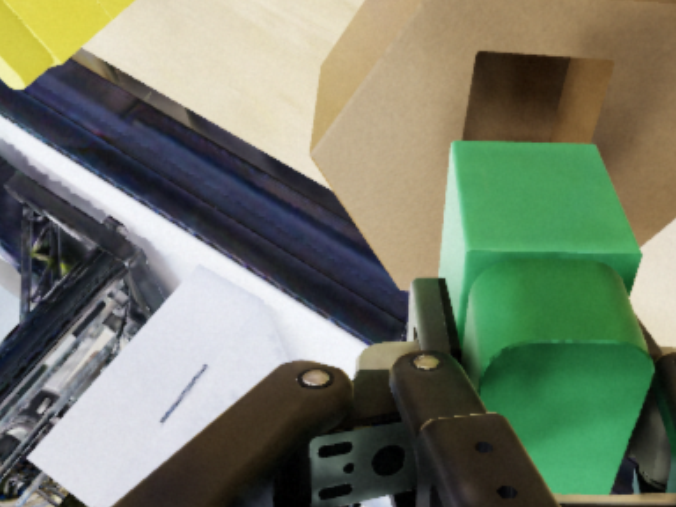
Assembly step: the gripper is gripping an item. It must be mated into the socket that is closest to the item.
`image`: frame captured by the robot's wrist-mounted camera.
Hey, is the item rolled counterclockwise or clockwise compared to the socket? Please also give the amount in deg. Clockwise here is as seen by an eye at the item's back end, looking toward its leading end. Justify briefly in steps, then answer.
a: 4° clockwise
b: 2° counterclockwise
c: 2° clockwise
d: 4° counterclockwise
Across its leading end, its midline runs from (440, 256) to (570, 259)
Matched to the socket, that would run from (440, 254) to (569, 261)
So it's rolled about 2° counterclockwise
So: b
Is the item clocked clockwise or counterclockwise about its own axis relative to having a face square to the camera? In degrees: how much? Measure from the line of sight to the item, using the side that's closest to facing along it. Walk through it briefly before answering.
Across its leading end, its midline runs from (440, 256) to (570, 259)
Square to the camera, that would run from (441, 270) to (570, 244)
So it's rolled about 16° clockwise
So: clockwise, 16°
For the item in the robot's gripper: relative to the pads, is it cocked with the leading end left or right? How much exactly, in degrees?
0°
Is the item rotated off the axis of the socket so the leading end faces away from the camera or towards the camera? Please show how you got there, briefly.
Leading end at (505, 257)
50 mm back along its center line: (538, 424)
If it were straight, that would be at (534, 435)
The difference has a component of 10.6 px towards the camera
At about 3.0 px/mm, that's 10.6 / 3.0 = 3.5 mm
Its back end leans asin(3.5 / 50) = 4° that way, so its leading end points away from the camera
So: away
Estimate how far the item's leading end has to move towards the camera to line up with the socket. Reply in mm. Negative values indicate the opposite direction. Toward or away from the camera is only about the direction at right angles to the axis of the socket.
4.5
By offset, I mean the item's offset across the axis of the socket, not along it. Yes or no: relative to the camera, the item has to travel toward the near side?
Yes
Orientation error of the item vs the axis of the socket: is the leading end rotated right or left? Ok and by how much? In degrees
left, 1°
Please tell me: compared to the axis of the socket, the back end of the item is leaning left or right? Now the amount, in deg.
right, 1°
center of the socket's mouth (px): (519, 169)
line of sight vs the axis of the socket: 37°
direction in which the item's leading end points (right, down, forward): [-0.01, -0.64, 0.77]
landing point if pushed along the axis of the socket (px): (493, 188)
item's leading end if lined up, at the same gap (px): (534, 238)
